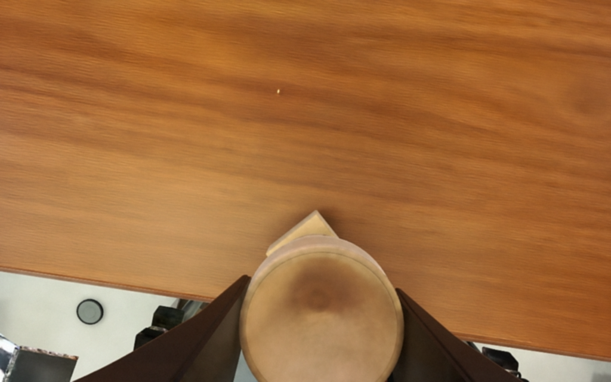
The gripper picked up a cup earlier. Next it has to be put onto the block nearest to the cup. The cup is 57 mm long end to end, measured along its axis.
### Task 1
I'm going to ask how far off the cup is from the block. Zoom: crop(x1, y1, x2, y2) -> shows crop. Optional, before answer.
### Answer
crop(230, 160, 450, 380)
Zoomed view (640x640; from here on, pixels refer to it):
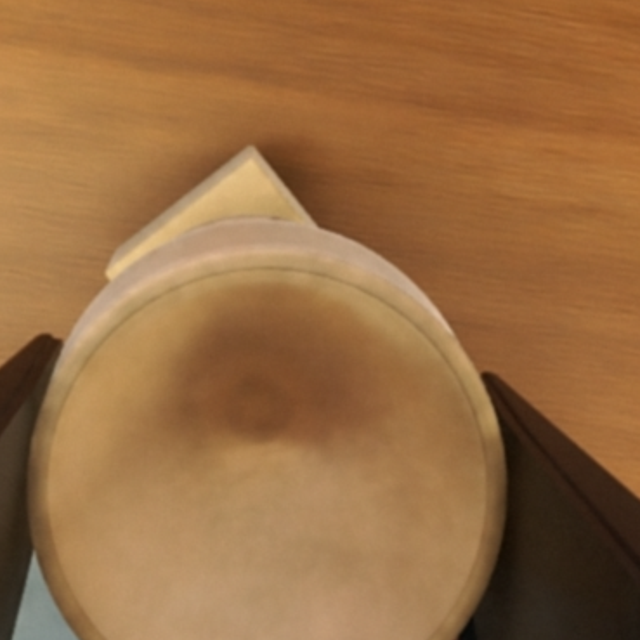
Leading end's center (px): (251, 354)
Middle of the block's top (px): (235, 287)
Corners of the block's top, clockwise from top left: (100, 273), (252, 154), (370, 302), (218, 418)
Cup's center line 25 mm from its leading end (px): (256, 401)
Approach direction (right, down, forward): [0.02, -0.09, 1.00]
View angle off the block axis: 15°
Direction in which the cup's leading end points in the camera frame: [0.00, 0.00, 1.00]
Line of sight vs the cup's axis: 13°
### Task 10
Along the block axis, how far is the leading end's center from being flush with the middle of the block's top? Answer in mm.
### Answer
Can't tell exactly when looking along the axis: roughly 0 to 16 mm. A look from the side would settle it.
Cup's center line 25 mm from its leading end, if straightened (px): (252, 419)
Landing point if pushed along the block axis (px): (251, 340)
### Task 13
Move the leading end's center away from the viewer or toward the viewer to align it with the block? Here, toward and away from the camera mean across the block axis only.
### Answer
Toward
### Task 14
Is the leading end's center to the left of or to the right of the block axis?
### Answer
Right
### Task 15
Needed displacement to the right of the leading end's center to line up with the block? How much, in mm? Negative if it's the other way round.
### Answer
-2
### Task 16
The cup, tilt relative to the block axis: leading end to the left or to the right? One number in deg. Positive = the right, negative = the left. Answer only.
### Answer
-1
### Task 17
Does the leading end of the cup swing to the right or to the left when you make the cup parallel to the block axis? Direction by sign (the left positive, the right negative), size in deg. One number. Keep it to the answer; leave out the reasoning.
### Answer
-1
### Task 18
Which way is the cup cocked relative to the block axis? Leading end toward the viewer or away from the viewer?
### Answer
Away
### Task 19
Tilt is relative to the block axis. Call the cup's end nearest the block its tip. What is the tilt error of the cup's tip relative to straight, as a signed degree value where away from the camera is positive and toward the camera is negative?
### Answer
+5°
